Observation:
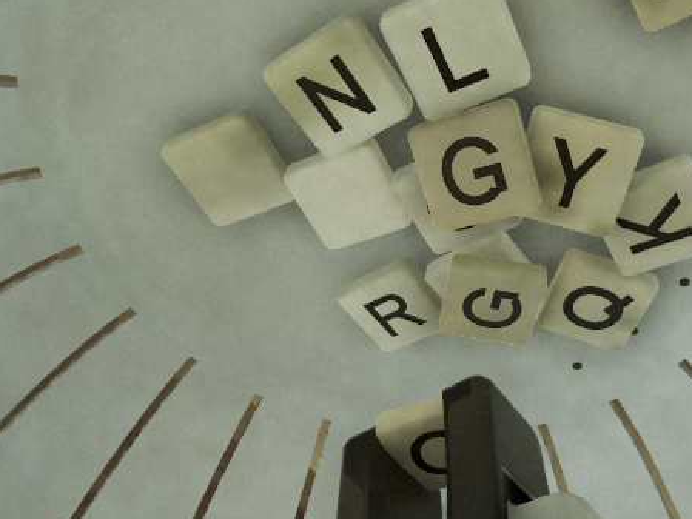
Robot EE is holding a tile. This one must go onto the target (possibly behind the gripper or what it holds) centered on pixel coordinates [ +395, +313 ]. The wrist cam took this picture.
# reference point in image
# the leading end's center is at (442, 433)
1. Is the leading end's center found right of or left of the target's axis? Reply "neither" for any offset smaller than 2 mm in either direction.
Right

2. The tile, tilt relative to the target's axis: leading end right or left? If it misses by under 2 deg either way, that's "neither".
Left

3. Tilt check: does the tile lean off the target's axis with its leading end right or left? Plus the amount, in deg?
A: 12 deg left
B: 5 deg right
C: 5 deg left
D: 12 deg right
C

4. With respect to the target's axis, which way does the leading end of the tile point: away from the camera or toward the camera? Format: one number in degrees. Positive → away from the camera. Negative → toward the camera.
7

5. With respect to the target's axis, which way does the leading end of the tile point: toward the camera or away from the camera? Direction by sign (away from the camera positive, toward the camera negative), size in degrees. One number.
7

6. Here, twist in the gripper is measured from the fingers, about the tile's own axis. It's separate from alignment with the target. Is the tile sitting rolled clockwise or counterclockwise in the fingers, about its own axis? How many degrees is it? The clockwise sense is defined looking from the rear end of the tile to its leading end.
Clockwise, 13 deg

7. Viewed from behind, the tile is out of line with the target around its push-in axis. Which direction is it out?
Clockwise

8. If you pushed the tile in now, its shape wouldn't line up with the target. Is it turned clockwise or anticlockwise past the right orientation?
It's turned clockwise past it.
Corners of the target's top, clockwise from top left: (333, 300), (406, 267), (456, 327), (385, 355)
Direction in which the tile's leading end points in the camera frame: [0.00, -0.57, 0.82]
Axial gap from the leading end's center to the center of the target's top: 29 mm
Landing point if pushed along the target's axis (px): (452, 323)
